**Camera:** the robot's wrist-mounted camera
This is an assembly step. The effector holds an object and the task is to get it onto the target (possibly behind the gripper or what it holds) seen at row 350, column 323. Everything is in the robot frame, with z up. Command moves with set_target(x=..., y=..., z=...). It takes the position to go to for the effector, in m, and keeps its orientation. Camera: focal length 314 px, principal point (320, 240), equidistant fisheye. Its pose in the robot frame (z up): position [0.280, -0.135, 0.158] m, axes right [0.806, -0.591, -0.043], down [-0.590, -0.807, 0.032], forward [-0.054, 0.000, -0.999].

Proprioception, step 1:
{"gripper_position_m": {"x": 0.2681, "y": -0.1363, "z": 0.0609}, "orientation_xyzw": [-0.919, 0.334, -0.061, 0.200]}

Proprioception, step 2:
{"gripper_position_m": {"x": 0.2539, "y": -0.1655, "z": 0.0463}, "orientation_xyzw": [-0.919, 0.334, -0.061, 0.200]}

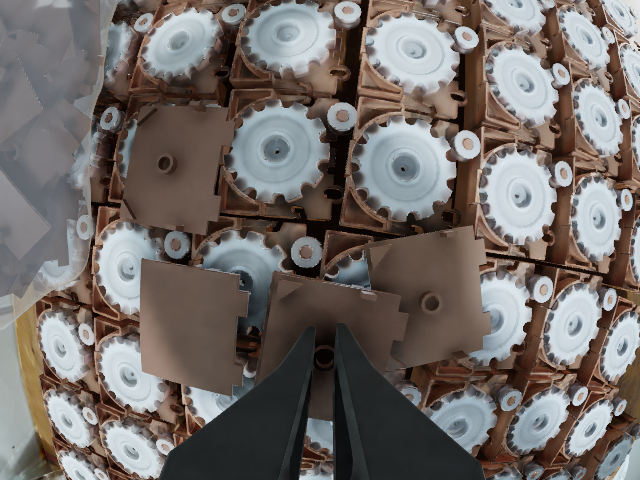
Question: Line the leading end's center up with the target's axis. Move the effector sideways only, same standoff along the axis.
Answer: set_target(x=0.2516, y=-0.1637, z=0.0463)
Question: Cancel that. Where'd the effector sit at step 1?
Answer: {"x": 0.2681, "y": -0.1363, "z": 0.0609}
